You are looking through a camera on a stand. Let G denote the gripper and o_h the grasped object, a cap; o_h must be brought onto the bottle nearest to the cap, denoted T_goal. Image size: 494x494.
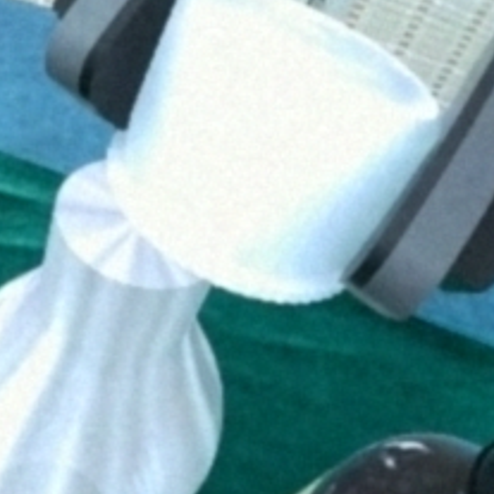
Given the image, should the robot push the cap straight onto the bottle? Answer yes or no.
No. Swing the cap's top 2° left and 7° to the near side, pivoting on its bottom. Shift the cap 11.0 mm left and 3.9 mm to the far side. Then guide it straight on.
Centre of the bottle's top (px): x=144, y=216
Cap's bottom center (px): x=241, y=195
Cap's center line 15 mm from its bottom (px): x=294, y=94
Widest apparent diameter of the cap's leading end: 278 px
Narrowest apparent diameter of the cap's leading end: 151 px
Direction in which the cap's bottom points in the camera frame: [-0.36, 0.73, 0.58]
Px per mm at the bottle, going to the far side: 4.8
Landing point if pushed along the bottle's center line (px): x=207, y=263
